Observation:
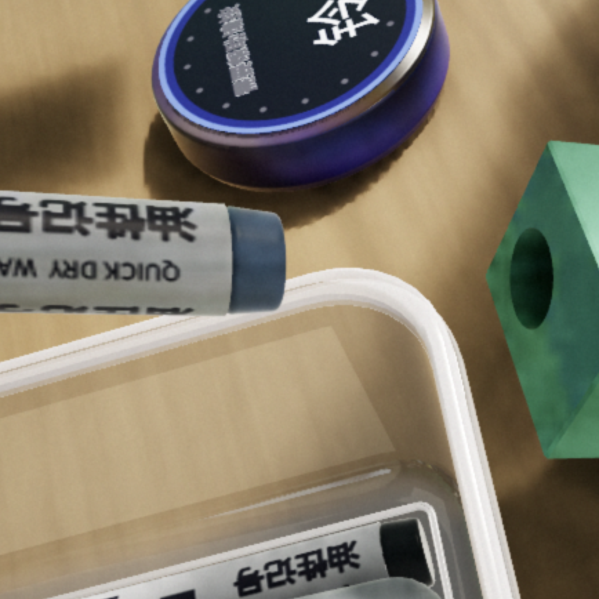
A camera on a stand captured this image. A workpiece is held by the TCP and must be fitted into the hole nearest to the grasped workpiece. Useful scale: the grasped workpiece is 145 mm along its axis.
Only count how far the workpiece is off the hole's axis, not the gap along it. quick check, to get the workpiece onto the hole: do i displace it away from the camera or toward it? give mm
away from the camera, 4 mm

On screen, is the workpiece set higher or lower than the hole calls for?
higher
